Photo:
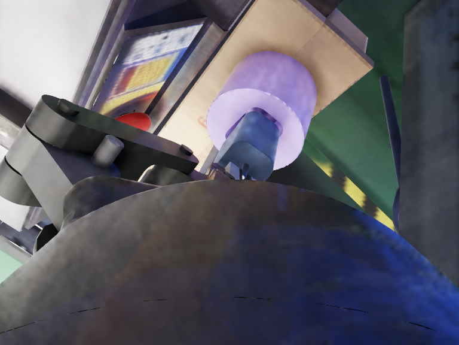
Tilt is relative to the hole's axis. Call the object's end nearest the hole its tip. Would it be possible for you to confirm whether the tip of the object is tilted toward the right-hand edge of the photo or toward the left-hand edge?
It is tilted toward the left-hand edge.

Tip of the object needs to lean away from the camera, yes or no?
No

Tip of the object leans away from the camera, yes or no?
Yes

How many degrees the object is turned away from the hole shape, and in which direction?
4° counterclockwise

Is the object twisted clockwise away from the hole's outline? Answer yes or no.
No

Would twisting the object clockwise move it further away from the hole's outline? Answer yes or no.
No
